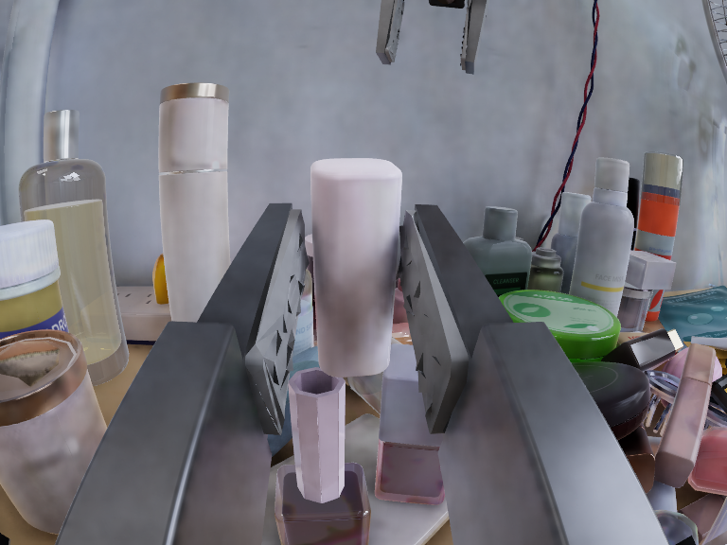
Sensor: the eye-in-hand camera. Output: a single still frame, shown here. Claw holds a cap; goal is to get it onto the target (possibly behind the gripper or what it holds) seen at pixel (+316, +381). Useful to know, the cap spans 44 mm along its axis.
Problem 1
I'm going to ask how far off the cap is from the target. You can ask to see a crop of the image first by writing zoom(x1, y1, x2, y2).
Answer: zoom(210, 140, 510, 440)
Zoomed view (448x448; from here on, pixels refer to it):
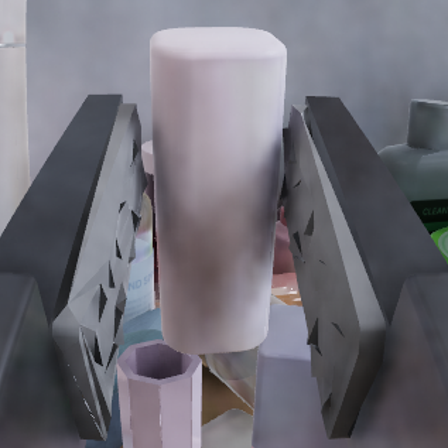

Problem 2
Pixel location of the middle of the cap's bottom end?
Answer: (212, 319)

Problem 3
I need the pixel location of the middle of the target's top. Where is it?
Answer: (159, 360)

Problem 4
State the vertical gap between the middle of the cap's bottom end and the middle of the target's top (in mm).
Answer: 9.1

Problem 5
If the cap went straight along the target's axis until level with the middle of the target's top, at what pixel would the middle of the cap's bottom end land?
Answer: (211, 367)

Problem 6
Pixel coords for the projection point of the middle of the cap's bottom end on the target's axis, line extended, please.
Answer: (157, 313)

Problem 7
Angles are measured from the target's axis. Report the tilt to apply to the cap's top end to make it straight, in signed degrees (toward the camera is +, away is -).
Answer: -11°

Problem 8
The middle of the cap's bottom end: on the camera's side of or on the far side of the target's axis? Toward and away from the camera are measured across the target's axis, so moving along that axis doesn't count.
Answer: Camera's side

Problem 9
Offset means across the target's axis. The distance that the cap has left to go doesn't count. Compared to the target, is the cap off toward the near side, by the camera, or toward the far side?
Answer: Toward the near side, 2.2 mm.
